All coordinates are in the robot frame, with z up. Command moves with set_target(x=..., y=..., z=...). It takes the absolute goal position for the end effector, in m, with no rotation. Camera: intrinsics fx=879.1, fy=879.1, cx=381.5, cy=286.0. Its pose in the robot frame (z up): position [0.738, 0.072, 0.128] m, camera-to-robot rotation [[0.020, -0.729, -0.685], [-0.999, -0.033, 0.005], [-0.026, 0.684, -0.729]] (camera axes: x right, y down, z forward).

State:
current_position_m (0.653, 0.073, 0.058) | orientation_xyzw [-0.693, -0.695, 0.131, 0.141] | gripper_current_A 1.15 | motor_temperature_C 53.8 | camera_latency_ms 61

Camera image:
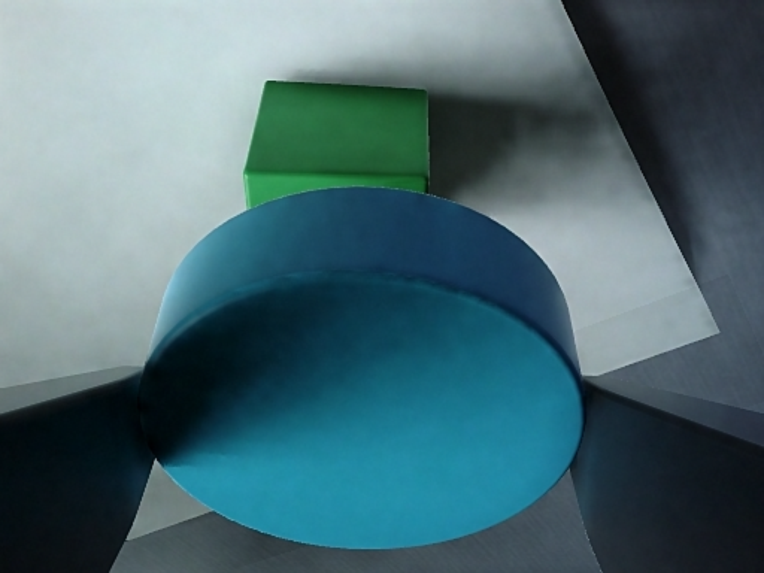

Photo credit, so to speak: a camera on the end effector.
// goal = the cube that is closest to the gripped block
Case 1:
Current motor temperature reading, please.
53.8 C
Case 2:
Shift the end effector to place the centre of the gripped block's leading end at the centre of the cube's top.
set_target(x=0.648, y=0.078, z=0.033)
